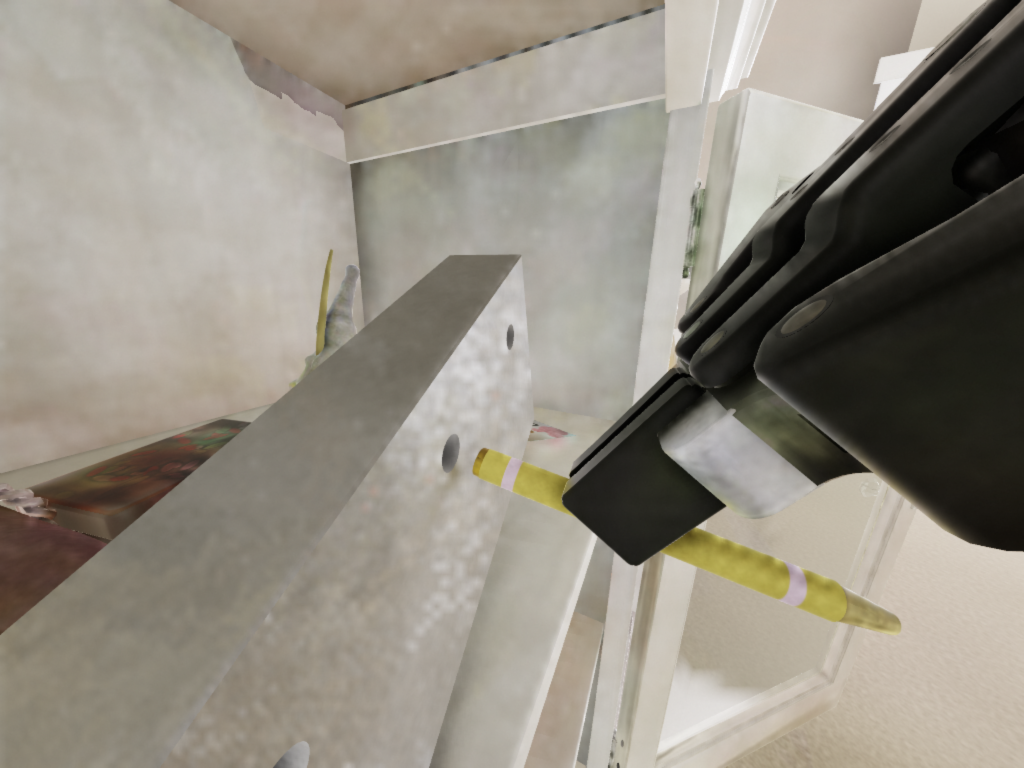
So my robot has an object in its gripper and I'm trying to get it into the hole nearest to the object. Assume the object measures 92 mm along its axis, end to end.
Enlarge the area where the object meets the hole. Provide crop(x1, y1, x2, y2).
crop(410, 360, 570, 520)
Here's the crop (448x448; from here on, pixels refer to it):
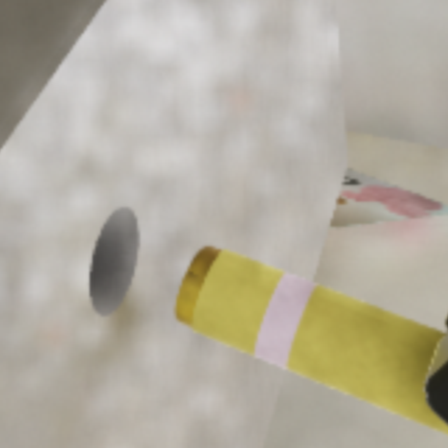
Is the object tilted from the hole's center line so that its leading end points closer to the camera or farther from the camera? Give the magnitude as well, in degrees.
6 degrees closer
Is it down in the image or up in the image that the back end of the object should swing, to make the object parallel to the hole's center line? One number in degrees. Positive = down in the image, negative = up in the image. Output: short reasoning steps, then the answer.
Leading end at (190, 281)
10 mm back along its center line: (290, 321)
If it were straight, that would be at (293, 299)
The difference has a component of 22.4 px down in the image
At about 11.45 px/mm, that's 22.4 / 11.45 = 2.0 mm
Its back end leans asin(2.0 / 10) = 12° that way, so its leading end points up in the image
=> -12
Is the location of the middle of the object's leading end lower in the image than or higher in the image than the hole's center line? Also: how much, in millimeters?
0.7 mm lower
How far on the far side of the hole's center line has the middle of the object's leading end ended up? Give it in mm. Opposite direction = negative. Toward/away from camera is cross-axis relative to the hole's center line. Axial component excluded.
7.6
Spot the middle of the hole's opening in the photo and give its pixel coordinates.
(115, 260)
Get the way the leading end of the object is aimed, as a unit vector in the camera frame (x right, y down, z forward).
[-0.93, -0.31, 0.22]
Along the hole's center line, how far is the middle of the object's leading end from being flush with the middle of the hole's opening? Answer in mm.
4.4 mm
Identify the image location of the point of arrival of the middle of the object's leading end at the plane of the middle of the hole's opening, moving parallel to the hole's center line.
(146, 274)
